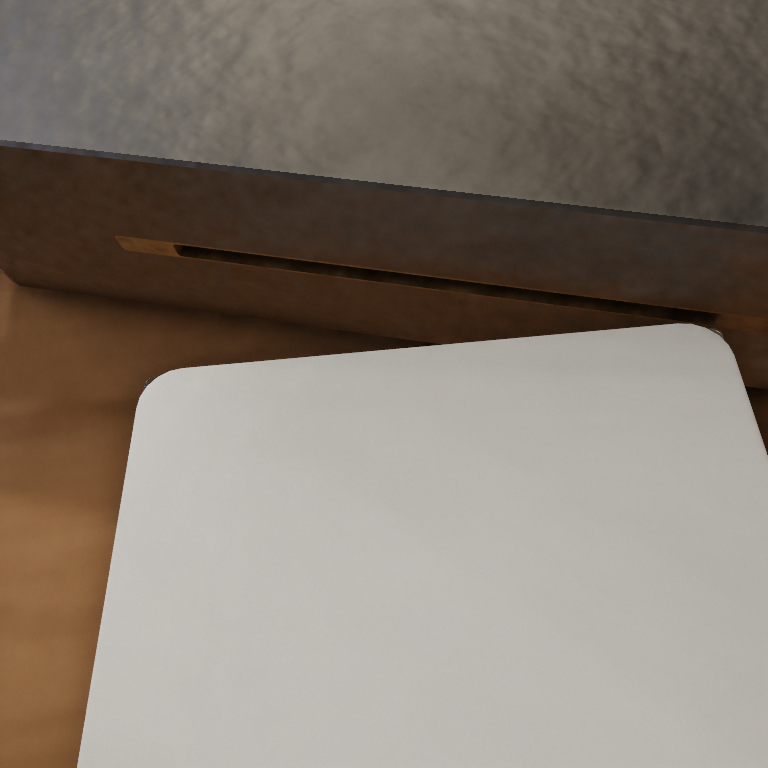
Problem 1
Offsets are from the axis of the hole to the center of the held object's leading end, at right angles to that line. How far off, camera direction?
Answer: 2.0 mm too close to the camera.

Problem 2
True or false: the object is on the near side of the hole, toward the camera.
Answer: True

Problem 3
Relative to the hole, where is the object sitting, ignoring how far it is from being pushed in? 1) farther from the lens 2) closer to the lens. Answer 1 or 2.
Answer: 2

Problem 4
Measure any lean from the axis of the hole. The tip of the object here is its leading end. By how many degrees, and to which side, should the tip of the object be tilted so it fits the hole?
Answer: 11° to the right

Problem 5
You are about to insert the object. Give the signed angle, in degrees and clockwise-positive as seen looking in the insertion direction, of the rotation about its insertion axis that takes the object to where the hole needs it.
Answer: +4°

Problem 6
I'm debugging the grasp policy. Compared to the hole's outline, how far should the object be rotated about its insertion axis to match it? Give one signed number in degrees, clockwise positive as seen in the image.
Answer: 4°

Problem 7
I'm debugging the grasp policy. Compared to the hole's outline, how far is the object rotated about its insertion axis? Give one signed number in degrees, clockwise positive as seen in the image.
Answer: -4°

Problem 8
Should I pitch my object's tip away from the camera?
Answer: No.

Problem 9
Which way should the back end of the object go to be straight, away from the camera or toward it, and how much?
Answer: Away from the camera, 10 degrees.

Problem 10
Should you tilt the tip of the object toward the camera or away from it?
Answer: toward
